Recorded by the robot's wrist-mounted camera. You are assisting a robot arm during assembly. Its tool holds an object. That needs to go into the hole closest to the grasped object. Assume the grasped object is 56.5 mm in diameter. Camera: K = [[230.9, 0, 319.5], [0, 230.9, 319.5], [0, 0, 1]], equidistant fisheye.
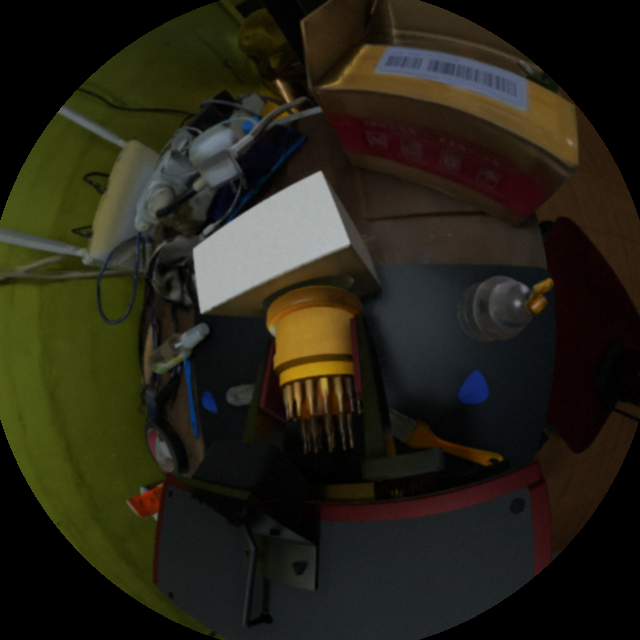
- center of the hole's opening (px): (307, 295)
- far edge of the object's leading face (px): (317, 332)
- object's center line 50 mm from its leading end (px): (323, 396)
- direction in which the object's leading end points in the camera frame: [-0.10, -0.87, 0.48]
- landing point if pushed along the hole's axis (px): (309, 294)
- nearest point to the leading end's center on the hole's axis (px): (312, 313)
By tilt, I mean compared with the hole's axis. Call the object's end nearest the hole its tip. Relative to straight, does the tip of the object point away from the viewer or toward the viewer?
away
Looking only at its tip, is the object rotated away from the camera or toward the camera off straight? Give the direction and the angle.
Away from the camera, 21°
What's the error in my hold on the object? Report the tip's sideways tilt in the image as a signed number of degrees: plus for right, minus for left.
9°
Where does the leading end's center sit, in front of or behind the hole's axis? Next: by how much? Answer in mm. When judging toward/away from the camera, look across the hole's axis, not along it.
Can't tell exactly from this view: somewhere between 10.0 mm in front and 1.0 mm behind. A closer look or another angle would help.
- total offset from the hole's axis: 1.4 mm
